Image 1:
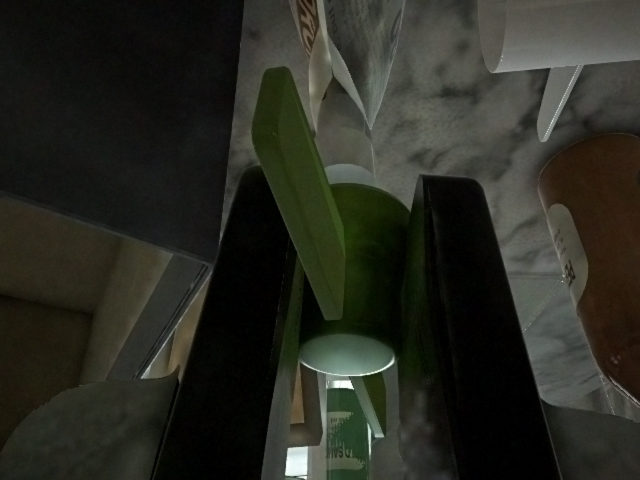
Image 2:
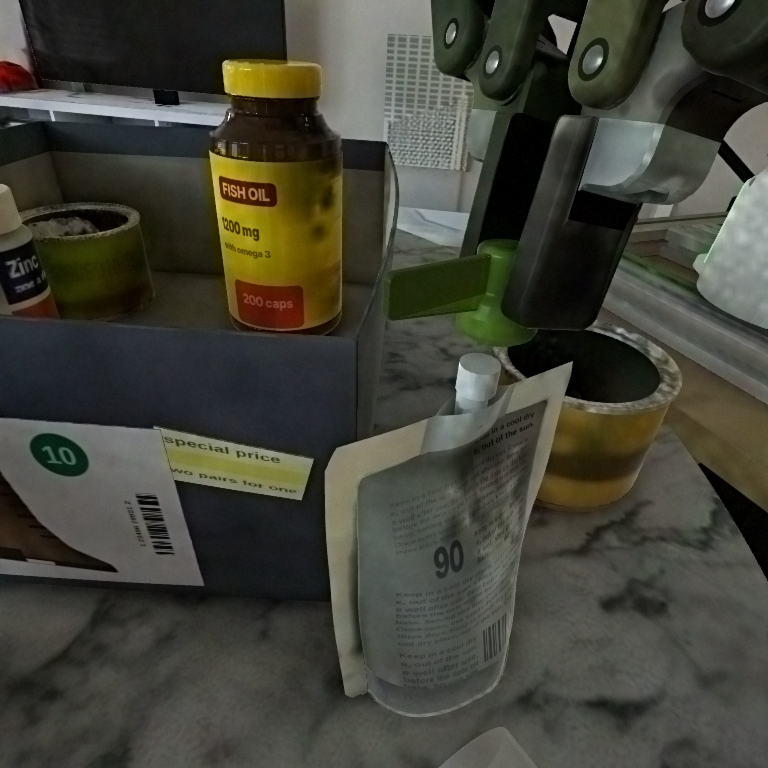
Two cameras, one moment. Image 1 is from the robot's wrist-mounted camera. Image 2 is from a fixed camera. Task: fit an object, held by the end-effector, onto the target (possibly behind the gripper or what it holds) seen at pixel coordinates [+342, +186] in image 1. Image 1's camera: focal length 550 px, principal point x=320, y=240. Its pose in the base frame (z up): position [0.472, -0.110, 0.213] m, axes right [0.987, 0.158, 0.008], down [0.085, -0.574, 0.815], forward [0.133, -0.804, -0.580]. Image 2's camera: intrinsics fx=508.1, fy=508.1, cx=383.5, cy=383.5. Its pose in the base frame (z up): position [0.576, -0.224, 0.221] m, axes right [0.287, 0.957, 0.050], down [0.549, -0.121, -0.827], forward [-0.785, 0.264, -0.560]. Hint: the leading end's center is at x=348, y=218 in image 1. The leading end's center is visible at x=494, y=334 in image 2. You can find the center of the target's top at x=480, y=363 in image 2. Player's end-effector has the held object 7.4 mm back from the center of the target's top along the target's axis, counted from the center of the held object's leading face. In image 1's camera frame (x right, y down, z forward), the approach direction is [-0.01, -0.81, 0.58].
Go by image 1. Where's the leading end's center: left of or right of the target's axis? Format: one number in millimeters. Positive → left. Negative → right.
-0.7
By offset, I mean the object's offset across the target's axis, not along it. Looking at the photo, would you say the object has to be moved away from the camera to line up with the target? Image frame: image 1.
Yes
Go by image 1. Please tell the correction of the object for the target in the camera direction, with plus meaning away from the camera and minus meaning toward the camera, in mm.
+2.0 mm
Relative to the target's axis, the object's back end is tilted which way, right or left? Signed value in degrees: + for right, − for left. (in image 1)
-4.0
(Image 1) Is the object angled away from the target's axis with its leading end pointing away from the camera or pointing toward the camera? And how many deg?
Away, 2.4°
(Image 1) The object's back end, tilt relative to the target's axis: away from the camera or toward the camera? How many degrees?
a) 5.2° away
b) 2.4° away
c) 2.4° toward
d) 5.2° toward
c
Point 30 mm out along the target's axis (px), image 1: x=351, y=383
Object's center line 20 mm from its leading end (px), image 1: x=343, y=352
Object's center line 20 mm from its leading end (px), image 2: x=509, y=246
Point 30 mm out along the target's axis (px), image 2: x=503, y=237
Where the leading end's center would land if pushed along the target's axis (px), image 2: x=488, y=362
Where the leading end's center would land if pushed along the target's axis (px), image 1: x=346, y=177
